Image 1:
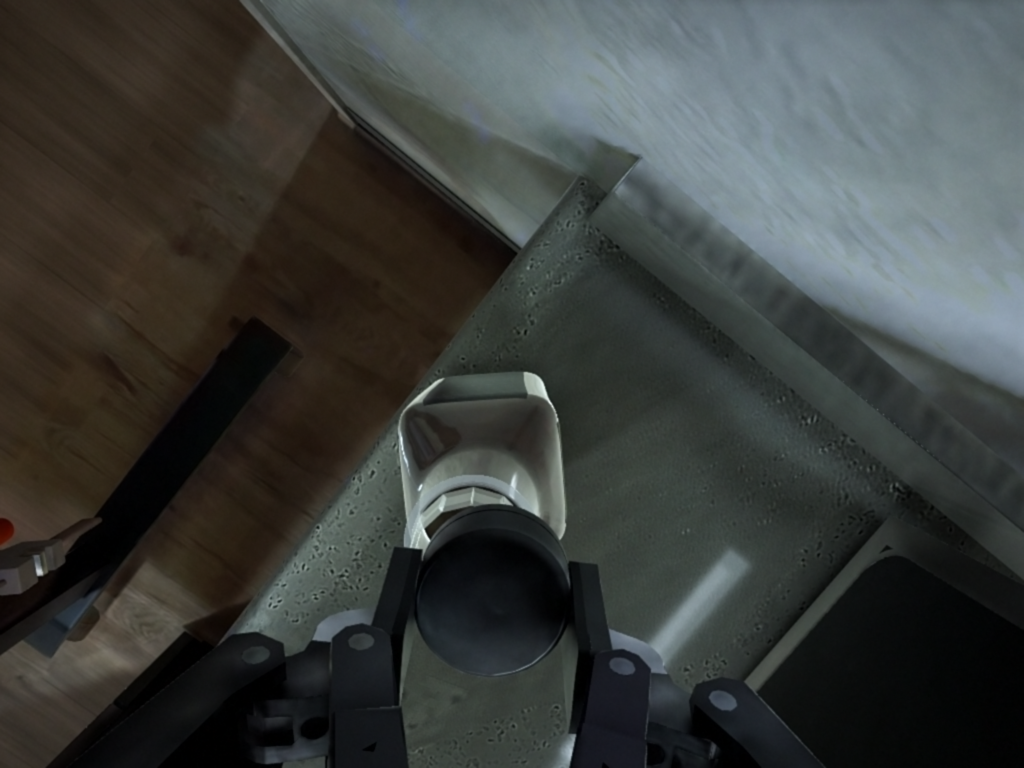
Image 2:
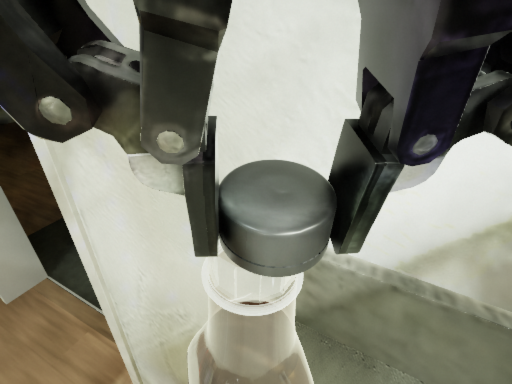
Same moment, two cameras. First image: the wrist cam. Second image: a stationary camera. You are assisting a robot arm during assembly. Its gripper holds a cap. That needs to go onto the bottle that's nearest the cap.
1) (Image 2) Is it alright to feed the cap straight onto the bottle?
Not yet. Tilt the cap's tail end 5° away from the camera, pivoting on its leading end. Move the cap 6.8 mm left. Then slide it straight on.
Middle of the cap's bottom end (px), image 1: (494, 573)
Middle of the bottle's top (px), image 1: (469, 562)
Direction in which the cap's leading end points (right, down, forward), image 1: [0.00, -0.19, 0.98]
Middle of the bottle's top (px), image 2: (253, 236)
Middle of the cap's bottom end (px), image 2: (273, 230)
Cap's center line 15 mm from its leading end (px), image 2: (277, 197)
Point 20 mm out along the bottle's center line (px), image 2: (255, 188)
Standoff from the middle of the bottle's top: 3.3 mm
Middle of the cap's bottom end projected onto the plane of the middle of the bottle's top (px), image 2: (272, 238)
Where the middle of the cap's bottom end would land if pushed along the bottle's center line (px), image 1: (494, 569)
